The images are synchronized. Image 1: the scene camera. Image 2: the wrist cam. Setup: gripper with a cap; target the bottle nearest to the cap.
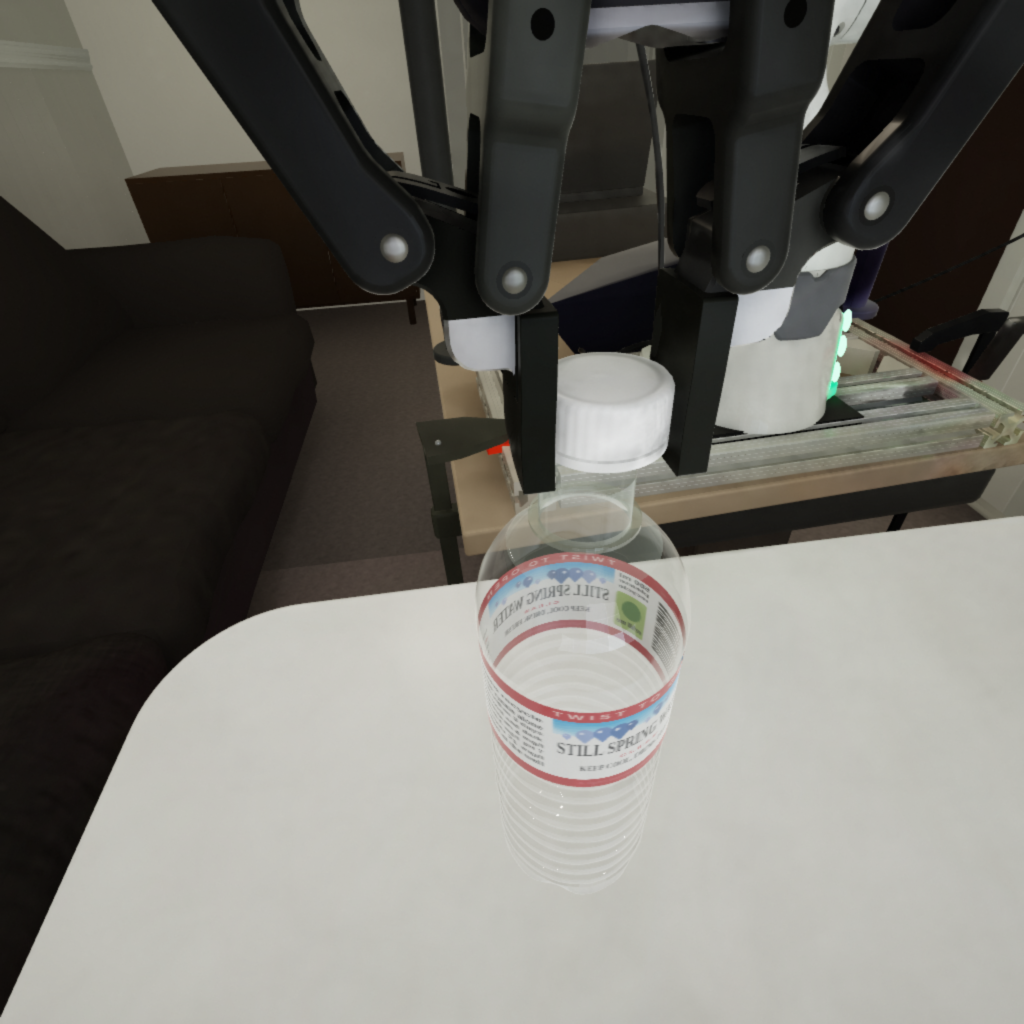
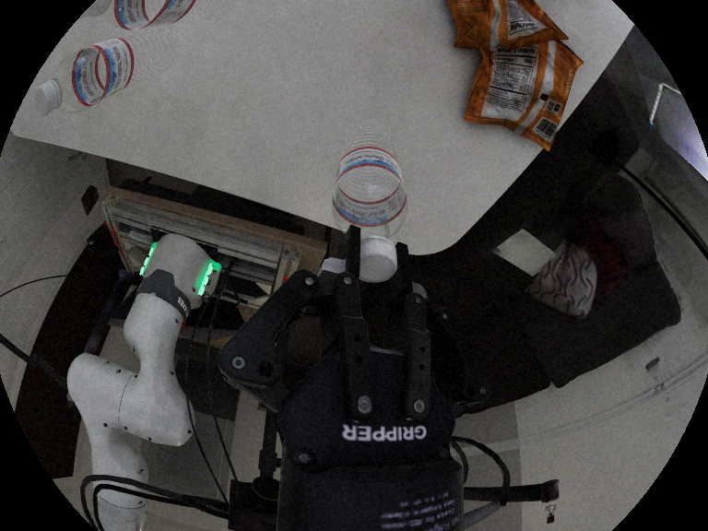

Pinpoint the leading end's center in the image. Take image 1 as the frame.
[601, 437]
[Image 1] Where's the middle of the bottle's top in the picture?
[584, 512]
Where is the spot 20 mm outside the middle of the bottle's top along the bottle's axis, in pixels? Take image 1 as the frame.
[587, 446]
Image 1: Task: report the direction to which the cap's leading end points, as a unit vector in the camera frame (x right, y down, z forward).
[0.04, 0.78, 0.62]
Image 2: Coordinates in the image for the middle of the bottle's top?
[369, 232]
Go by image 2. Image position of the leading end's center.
[373, 251]
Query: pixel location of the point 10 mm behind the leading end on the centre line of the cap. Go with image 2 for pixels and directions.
[373, 263]
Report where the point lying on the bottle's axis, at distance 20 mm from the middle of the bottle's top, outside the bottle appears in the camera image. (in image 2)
[369, 252]
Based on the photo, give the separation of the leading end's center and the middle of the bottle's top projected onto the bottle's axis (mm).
26.4
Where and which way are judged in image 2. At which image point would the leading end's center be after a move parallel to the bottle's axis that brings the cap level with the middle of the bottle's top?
[372, 224]
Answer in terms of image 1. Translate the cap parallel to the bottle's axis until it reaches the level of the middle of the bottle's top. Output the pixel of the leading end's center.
[596, 529]
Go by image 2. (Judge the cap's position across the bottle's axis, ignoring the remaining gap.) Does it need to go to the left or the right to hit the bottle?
left
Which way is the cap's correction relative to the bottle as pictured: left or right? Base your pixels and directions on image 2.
Left
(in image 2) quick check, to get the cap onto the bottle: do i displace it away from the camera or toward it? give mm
away from the camera, 7.1 mm
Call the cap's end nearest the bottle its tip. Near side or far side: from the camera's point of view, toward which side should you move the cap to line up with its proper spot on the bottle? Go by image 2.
Far side
